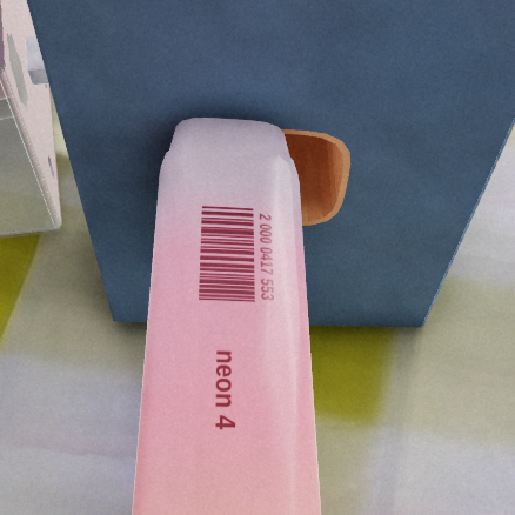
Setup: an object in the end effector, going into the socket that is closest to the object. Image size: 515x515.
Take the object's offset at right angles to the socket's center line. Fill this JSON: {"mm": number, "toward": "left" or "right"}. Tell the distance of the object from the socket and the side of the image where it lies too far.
{"mm": 6.9, "toward": "left"}
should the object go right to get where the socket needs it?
yes
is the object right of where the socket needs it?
no
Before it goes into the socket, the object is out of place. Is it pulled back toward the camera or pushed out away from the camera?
Pulled back
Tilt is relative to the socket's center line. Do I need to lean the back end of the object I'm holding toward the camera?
No.
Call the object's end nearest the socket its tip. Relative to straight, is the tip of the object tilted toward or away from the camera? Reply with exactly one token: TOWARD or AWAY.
AWAY
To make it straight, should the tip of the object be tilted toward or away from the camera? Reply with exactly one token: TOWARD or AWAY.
TOWARD
